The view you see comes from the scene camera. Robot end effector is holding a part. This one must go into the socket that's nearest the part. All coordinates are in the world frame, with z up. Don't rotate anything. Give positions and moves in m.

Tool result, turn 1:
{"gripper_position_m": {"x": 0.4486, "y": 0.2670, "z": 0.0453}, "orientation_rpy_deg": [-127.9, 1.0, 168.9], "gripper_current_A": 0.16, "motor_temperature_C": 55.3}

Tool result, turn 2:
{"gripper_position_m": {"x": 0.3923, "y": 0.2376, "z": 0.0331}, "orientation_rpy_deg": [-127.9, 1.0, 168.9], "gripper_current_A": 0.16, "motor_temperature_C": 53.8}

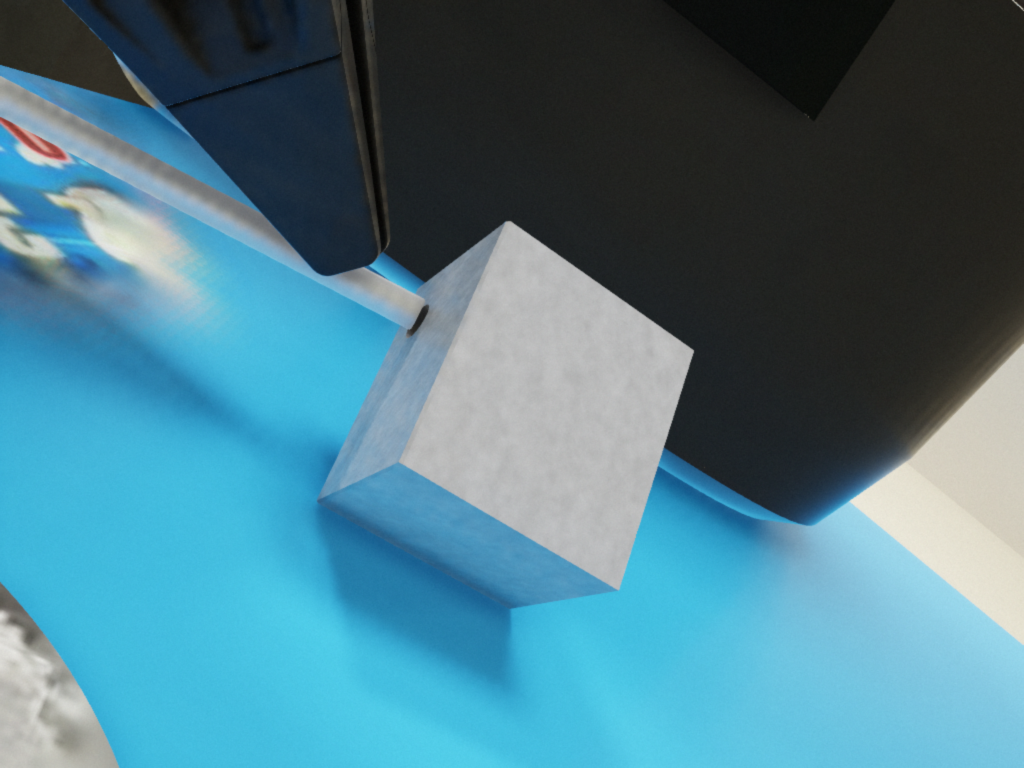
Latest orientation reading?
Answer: [-127.9, 1.0, 168.9]
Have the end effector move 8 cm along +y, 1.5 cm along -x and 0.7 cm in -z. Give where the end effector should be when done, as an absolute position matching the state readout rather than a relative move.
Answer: {"x": 0.3773, "y": 0.3176, "z": 0.0261}
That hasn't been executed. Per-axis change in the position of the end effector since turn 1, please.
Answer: {"x": -0.0563, "y": -0.0294, "z": -0.0122}
